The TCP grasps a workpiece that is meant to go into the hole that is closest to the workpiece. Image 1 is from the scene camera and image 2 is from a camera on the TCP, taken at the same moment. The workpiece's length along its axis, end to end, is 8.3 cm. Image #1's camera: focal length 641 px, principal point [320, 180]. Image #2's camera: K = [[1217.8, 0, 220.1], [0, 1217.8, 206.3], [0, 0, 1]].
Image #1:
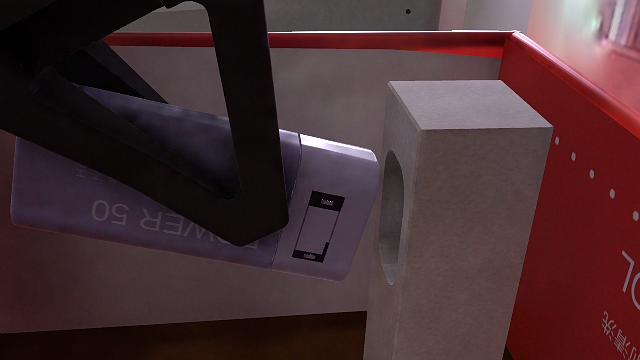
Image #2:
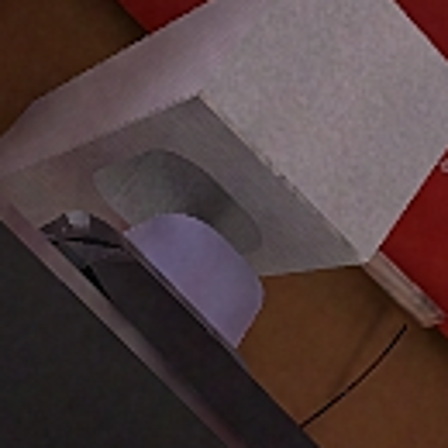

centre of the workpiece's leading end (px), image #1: [356, 216]
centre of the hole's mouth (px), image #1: [390, 218]
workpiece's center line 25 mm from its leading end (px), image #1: [264, 198]
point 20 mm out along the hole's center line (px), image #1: [318, 221]
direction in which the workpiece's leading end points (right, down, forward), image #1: [0.96, 0.20, 0.21]
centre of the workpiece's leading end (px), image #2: [167, 279]
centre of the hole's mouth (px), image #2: [174, 209]
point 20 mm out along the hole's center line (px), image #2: [97, 306]
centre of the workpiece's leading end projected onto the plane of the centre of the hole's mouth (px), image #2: [206, 228]
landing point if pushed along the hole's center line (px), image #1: [395, 215]

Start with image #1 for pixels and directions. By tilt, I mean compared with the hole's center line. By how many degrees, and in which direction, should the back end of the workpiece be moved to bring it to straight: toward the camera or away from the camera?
6°, away from the camera

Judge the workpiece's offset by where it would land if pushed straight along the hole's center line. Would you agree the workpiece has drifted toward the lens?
Yes

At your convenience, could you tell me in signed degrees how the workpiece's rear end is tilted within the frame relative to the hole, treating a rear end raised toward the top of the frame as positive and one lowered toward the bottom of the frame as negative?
+13°
